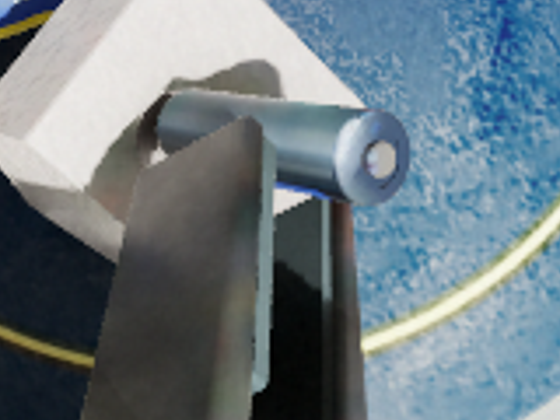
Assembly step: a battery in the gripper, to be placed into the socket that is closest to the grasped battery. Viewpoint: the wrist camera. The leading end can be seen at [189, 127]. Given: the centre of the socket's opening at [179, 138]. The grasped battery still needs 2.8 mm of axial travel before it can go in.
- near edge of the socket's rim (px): [137, 129]
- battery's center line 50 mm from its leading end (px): [381, 159]
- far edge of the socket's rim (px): [218, 145]
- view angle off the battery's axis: 33°
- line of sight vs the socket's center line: 32°
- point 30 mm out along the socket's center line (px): [279, 158]
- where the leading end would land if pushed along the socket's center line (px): [181, 126]
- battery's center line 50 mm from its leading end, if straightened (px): [379, 160]
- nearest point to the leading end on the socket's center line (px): [187, 139]
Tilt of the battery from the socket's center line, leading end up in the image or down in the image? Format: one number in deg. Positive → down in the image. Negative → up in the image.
0
